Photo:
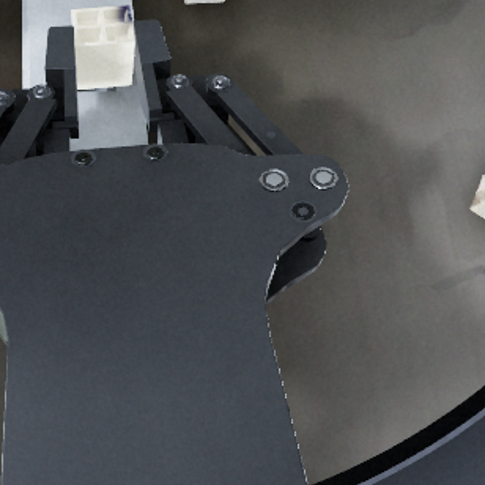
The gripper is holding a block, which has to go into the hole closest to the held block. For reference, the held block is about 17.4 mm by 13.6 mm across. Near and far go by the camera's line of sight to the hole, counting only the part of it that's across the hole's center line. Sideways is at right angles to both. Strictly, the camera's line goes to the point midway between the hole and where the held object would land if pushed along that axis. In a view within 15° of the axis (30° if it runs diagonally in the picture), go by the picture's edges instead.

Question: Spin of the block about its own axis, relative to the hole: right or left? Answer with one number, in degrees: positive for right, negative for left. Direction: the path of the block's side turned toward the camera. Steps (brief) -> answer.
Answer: Across its bottom, its midline runs from x=73, y=72 to x=128, y=67
Matched to the hole, that would run from x=73, y=71 to x=128, y=67
So it's rolled about 1° right
Final answer: 1

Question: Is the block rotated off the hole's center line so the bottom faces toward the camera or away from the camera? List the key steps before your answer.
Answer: Bottom at x=101, y=69
20 mm back along its center line: x=102, y=33
If it were straight, that would be at x=113, y=43
The difference has a component of 6.4 px away from the camera
At about 2.99 px/mm, that's 6.4 / 2.99 = 2.1 mm
Its back end leans asin(2.1 / 20) = 6° that way, so its bottom points toward the camera
Final answer: Toward

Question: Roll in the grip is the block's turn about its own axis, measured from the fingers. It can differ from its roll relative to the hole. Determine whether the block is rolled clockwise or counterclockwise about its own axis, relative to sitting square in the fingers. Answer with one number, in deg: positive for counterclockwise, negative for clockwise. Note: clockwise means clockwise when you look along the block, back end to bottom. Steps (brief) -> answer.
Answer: Across its bottom, its midline runs from x=73, y=72 to x=128, y=67
Square in the fingers, that would run from x=73, y=70 to x=128, y=68
So it's rolled about 3° counterclockwise
Final answer: 3

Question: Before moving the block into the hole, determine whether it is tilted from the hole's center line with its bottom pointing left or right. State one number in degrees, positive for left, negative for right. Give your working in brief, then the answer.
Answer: Bottom at x=101, y=69
20 mm back along its center line: x=102, y=33
If it were straight, that would be at x=113, y=43
The difference has a component of 13.5 px left
At about 3.41 px/mm, that's 13.5 / 3.41 = 4.0 mm
Its back end leans asin(4.0 / 20) = 12° that way, so its bottom points right
Final answer: -12

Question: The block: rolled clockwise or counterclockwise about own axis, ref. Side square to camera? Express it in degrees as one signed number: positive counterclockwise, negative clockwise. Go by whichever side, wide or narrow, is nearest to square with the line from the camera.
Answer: 8
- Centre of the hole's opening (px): x=95, y=71
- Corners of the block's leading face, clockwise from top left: x=72, y=54, x=125, y=50, x=131, y=85, x=75, y=89
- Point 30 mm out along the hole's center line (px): x=112, y=31
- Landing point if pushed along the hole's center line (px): x=100, y=72
